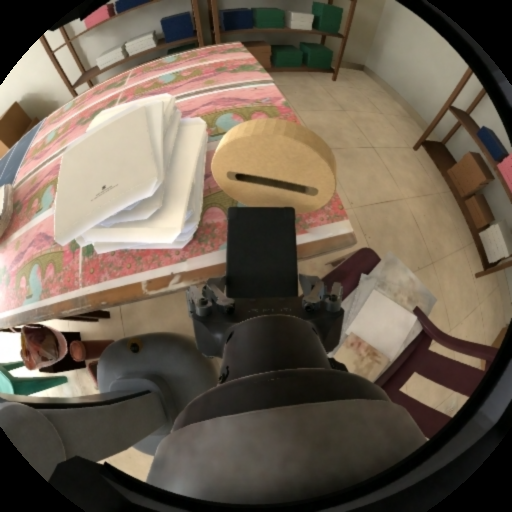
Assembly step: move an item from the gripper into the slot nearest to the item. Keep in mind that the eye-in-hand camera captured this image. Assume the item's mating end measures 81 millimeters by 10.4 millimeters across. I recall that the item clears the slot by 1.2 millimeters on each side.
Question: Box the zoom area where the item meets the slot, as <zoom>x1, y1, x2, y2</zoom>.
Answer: <zoom>180, 100, 400, 320</zoom>
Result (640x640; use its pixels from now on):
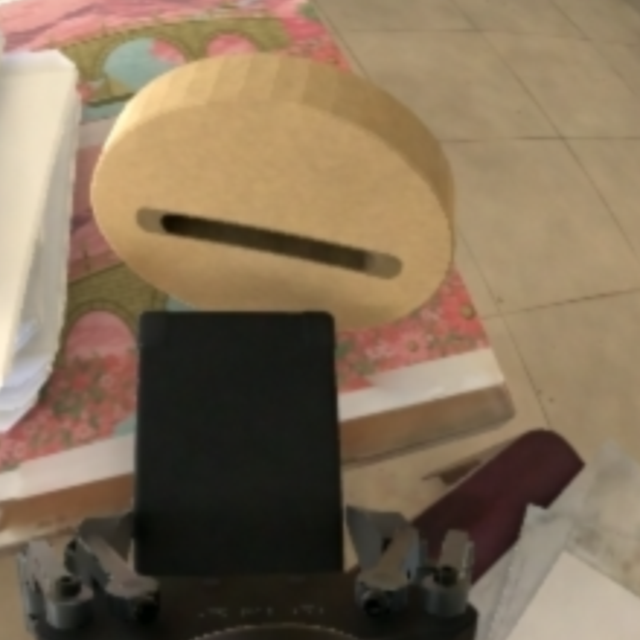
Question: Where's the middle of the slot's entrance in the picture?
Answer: (267, 241)
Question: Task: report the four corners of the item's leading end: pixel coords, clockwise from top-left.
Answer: (140, 307), (332, 308), (328, 316), (142, 315)
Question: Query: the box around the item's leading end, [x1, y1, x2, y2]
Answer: [140, 307, 332, 316]
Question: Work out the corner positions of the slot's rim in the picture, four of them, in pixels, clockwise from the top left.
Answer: (159, 212), (379, 254), (371, 273), (162, 232)
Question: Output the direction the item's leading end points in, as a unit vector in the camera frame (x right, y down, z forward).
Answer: [-0.01, -0.98, 0.22]
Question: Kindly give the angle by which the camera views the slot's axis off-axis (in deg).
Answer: 53.2°
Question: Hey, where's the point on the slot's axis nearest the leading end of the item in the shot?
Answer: (260, 273)
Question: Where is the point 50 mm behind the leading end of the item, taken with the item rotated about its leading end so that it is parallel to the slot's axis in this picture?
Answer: (209, 422)
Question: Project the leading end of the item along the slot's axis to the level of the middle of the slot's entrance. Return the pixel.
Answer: (243, 280)
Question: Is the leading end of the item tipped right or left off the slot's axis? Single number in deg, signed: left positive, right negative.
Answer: 13.1
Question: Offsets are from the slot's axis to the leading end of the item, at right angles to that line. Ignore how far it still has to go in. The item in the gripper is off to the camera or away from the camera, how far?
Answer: Away from the camera, 31.5 mm.
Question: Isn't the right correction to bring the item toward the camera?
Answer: Yes
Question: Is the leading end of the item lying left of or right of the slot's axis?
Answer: left
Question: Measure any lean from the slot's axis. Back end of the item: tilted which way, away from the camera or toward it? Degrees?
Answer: Away from the camera, 3.3°
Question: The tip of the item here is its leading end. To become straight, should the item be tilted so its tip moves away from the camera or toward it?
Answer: It should be tilted so its tip moves away from the camera.
